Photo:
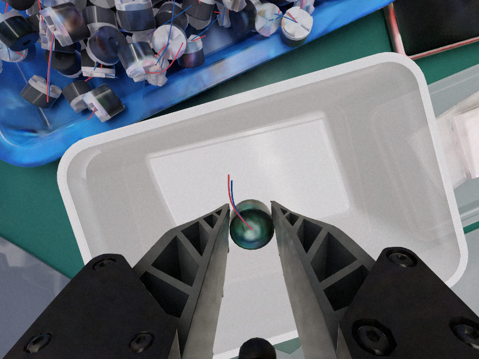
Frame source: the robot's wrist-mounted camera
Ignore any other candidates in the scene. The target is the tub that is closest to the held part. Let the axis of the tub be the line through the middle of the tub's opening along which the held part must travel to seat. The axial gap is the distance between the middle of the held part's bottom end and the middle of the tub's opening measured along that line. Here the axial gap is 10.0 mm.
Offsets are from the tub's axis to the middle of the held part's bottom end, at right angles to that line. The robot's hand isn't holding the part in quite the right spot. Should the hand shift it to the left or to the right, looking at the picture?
It should shift it to the right.
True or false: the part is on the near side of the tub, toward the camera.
True
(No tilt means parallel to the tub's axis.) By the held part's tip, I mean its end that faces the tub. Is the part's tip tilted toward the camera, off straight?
Yes.
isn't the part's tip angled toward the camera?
yes
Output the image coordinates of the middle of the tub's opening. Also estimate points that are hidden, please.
[267, 212]
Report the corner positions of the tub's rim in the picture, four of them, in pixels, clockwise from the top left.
[78, 158], [393, 66], [444, 263], [144, 357]
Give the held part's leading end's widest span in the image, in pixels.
42 px
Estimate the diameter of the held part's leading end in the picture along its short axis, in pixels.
38 px
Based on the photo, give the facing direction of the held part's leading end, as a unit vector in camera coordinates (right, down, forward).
[-0.04, -0.21, 0.98]
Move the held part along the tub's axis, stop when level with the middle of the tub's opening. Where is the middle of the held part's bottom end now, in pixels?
[249, 212]
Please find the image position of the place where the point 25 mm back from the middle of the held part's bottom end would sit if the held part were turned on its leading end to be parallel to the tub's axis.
[254, 237]
